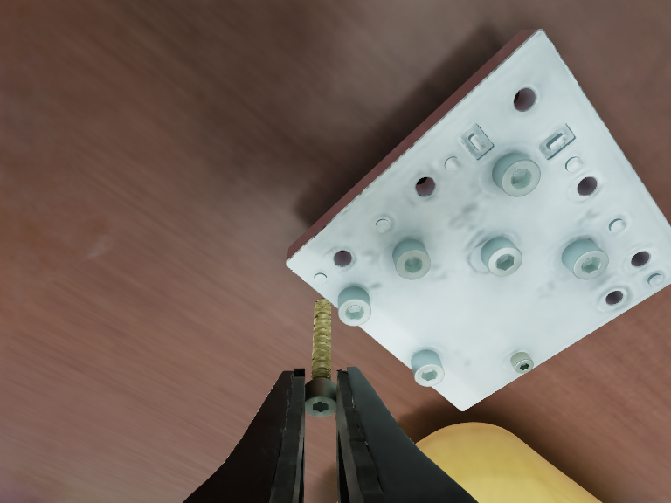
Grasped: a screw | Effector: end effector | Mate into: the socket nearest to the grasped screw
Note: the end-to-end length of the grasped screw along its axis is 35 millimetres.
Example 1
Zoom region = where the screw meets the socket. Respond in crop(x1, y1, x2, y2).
crop(220, 220, 410, 410)
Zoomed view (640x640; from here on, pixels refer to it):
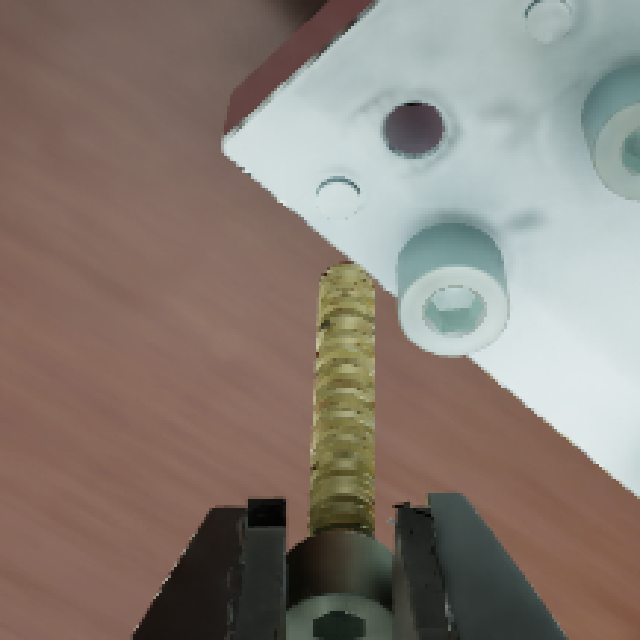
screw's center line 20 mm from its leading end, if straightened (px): (342, 428)
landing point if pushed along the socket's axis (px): (350, 115)

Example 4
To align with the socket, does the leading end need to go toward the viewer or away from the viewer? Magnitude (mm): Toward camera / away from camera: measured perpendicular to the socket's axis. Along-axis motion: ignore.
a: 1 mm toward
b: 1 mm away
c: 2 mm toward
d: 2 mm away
d

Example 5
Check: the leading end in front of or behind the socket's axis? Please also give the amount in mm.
in front, 2 mm
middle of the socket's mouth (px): (414, 129)

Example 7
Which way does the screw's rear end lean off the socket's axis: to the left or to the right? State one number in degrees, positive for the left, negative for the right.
0.2
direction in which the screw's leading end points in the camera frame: [-0.01, -0.58, 0.81]
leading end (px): (346, 277)
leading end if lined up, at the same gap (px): (425, 292)

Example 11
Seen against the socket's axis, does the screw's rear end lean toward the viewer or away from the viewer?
away
